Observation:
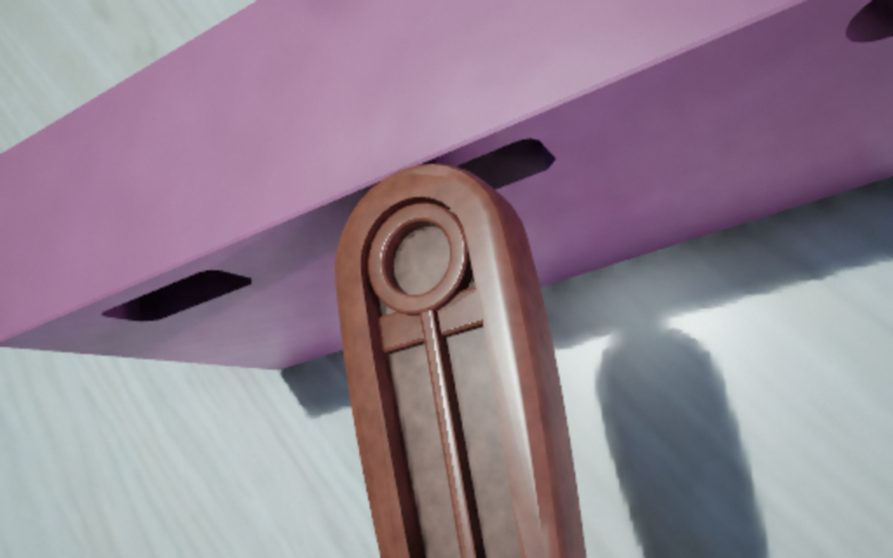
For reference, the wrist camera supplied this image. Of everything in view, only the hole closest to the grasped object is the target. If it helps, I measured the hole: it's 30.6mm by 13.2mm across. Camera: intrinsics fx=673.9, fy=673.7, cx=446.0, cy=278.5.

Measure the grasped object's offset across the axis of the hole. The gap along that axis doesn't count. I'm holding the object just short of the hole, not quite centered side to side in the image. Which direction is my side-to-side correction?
Rightward.
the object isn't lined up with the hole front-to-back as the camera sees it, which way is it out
forward, toward the camera
